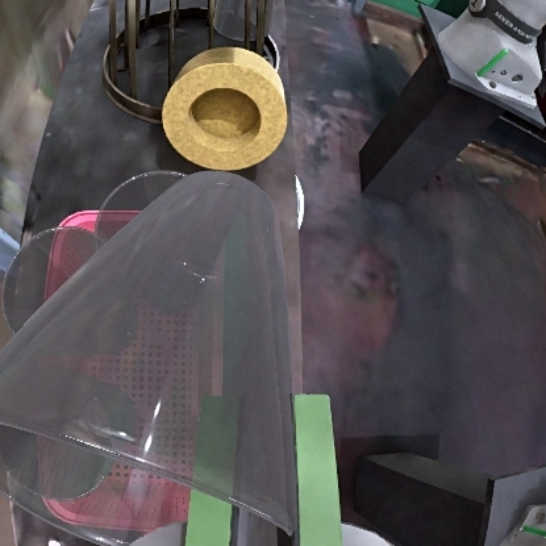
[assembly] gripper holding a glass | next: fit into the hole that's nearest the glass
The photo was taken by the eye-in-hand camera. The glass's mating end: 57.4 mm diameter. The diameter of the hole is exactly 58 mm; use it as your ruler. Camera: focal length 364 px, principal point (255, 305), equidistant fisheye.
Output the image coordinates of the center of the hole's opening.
(223, 121)

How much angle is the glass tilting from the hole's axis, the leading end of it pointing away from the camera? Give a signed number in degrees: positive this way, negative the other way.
16

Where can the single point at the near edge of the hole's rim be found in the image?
(229, 88)

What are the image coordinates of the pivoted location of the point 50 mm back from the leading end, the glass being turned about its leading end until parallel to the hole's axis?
(207, 330)

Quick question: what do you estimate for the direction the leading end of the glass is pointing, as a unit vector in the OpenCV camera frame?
[0.10, -0.62, 0.78]

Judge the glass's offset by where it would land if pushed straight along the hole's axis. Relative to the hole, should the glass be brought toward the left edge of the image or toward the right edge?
It should be brought toward the left edge.

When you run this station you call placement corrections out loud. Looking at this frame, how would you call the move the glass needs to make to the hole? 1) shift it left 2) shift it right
1

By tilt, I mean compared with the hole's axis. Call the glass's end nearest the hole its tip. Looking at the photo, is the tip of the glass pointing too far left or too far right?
It's pointing too far right.

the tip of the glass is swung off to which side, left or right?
right

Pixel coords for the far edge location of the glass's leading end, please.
(208, 278)

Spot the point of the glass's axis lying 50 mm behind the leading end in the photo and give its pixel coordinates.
(188, 300)

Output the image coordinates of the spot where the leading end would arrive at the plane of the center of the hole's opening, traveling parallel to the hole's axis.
(235, 92)

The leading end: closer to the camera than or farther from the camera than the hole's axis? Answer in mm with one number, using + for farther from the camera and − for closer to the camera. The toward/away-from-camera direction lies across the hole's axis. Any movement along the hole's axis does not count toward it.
-26.2

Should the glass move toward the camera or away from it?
away
